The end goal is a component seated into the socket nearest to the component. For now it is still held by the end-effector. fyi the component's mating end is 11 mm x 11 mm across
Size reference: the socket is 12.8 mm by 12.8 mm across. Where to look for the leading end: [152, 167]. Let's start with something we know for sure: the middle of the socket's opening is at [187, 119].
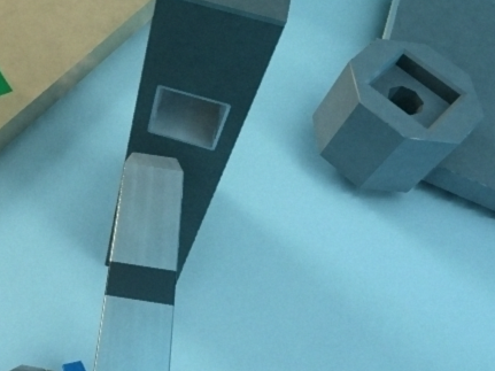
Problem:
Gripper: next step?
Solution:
Swing the component's rear end 9° to the left, pivoting on its leading end. Shift the component 3.7 mm to the right and 5.7 mm nearer to the camera. Then slide it straight in.

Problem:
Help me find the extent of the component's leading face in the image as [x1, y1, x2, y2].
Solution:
[125, 149, 179, 184]

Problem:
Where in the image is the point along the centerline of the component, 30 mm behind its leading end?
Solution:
[135, 314]

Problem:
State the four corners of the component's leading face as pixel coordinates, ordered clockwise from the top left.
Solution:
[130, 149], [179, 156], [172, 184], [125, 177]

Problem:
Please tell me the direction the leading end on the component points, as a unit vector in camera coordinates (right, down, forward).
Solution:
[0.14, -0.78, 0.61]

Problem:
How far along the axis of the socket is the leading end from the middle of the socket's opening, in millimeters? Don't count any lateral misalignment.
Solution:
9.3 mm

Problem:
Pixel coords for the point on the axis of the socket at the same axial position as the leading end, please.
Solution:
[176, 155]

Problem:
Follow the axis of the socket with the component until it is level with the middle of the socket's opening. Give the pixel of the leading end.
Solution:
[163, 131]

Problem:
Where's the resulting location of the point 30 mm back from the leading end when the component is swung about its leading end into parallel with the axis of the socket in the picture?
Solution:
[107, 308]

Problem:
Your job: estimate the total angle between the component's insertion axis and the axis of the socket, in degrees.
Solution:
9°

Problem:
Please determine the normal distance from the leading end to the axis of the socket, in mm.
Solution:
6.8 mm
